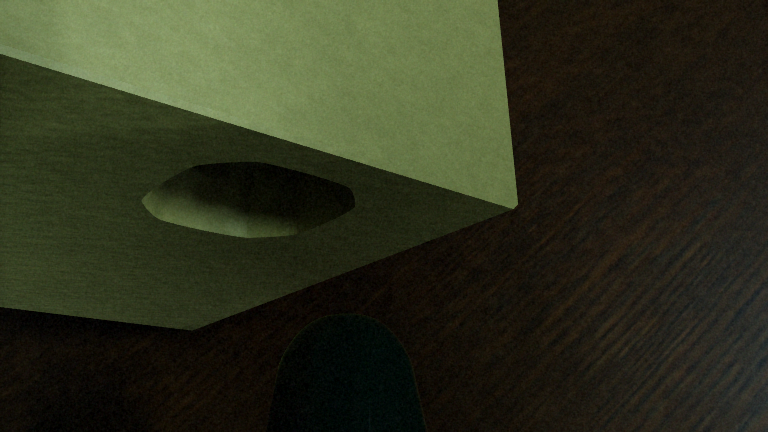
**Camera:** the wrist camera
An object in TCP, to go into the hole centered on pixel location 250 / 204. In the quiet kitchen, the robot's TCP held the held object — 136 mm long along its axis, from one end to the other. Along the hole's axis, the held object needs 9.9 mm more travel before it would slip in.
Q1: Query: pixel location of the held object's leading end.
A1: (344, 316)
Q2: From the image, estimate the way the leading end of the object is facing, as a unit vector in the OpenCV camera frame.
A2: [-0.03, -0.94, 0.33]
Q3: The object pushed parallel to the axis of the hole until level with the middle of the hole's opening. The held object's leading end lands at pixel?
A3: (342, 236)
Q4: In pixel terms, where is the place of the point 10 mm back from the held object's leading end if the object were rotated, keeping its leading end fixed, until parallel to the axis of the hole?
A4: (347, 403)
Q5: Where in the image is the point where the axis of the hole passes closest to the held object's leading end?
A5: (249, 293)
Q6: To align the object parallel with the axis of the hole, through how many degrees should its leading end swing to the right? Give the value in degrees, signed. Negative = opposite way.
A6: 0
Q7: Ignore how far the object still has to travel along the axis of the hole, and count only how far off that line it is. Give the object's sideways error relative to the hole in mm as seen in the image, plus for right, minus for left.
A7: +10.4 mm
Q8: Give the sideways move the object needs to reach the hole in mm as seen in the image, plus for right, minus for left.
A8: -10.4 mm
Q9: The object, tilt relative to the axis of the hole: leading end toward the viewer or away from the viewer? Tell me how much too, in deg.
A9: 0°
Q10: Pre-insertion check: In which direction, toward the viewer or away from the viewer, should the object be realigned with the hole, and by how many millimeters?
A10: Toward the viewer, 11.1 mm
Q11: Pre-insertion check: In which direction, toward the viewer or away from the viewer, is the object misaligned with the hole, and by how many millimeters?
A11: Away from the viewer, 11.1 mm
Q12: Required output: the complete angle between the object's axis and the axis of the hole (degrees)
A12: 1°
